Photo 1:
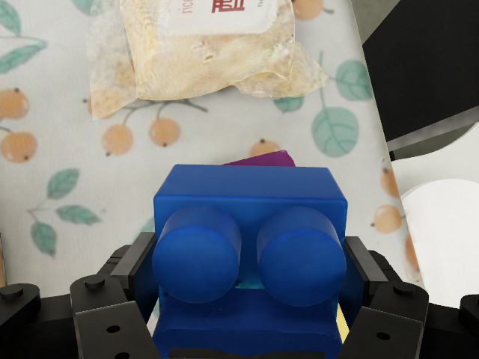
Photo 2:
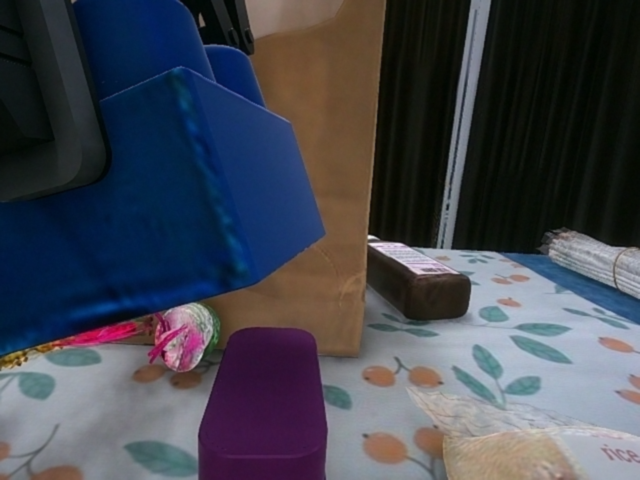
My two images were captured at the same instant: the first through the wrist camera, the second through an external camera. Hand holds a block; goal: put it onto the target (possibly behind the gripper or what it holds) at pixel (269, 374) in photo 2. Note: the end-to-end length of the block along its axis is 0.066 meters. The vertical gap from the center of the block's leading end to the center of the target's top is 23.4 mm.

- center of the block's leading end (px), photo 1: [249, 236]
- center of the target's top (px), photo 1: [238, 189]
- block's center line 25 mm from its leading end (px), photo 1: [248, 267]
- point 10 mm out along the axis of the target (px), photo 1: [239, 188]
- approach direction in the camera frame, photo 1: [-0.03, 0.06, 1.00]
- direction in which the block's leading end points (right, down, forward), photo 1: [0.03, -0.32, 0.95]
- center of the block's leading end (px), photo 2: [188, 285]
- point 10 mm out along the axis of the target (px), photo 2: [270, 339]
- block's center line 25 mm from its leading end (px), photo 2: [154, 189]
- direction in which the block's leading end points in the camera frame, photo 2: [0.30, 0.95, 0.08]
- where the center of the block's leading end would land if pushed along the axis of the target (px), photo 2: [189, 369]
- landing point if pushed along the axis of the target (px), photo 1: [246, 233]
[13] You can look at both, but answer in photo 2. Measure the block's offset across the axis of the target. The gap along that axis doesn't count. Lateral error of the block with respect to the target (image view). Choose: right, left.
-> Left
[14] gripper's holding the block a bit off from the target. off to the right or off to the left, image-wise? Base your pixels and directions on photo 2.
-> to the left
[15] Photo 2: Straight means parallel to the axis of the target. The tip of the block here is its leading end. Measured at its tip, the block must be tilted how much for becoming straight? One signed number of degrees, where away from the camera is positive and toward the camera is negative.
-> +12°
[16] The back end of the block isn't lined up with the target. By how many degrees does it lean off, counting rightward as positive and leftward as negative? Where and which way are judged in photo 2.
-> -19°
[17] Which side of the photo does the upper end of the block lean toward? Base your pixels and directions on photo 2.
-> The left.
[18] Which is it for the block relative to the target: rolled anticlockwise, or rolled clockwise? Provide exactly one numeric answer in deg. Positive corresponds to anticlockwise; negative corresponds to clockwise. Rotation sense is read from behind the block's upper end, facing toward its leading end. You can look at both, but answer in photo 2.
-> -15
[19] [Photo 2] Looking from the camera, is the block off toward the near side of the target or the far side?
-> Far side
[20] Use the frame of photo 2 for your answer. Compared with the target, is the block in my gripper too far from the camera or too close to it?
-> It's too far from the camera.
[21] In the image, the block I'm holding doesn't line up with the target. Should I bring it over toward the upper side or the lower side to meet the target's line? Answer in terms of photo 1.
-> upper
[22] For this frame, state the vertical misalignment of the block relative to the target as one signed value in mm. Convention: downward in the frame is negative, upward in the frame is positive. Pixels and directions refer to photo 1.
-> -20.7 mm
